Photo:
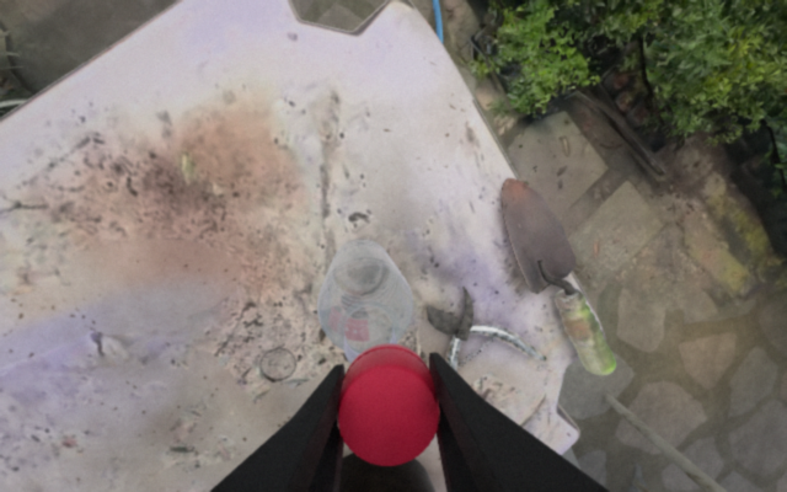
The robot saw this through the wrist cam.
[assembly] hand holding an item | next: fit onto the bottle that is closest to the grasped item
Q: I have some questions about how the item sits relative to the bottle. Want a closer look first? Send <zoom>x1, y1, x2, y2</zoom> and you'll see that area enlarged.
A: <zoom>320, 310, 490, 480</zoom>
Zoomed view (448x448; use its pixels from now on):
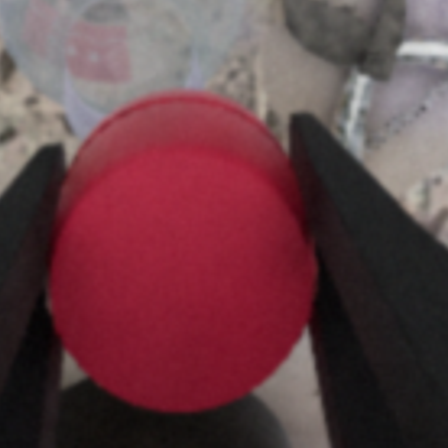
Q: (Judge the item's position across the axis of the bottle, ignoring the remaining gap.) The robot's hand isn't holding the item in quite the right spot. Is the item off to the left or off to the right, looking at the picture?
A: It's off to the right.
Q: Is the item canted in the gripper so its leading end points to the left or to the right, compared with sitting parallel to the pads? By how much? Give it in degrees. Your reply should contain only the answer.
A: 0 deg
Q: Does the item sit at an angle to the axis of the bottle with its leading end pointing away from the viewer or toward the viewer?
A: Away
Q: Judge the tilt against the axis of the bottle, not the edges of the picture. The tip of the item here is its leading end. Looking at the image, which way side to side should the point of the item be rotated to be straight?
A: Left
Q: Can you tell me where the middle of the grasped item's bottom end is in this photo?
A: [181, 204]
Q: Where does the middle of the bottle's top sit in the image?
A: [134, 94]
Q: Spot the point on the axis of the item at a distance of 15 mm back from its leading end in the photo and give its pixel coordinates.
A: [181, 269]
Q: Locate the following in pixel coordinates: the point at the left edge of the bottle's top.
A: [63, 107]
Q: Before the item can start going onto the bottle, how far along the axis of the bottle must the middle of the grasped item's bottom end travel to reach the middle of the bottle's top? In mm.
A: 34 mm
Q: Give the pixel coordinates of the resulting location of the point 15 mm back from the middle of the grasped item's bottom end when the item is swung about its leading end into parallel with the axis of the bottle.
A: [195, 282]
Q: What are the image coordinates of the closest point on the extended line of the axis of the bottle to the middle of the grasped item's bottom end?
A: [148, 210]
